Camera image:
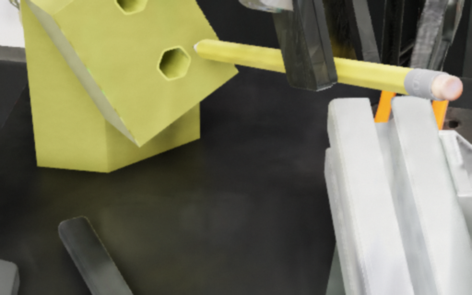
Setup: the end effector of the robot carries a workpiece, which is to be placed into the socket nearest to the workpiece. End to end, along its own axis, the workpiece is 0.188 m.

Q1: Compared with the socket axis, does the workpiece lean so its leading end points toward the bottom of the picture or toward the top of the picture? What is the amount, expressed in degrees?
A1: down, 11°
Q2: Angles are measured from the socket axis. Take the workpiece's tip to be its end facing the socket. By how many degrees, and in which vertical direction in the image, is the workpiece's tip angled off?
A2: 11° down
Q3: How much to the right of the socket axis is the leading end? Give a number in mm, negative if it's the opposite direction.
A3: 7.9
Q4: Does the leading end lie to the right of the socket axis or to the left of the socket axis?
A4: right
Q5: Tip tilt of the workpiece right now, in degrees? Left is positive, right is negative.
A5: -2°
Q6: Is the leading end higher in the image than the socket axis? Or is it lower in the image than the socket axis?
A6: higher
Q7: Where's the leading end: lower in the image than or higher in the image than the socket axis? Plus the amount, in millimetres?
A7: higher, 5.6 mm
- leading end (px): x=193, y=46
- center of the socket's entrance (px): x=174, y=63
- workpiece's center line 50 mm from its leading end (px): x=244, y=55
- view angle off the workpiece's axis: 21°
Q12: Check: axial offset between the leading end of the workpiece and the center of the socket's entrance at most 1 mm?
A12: yes
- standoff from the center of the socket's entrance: 0.3 mm
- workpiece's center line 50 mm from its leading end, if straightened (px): x=249, y=81
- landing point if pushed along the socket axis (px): x=193, y=46
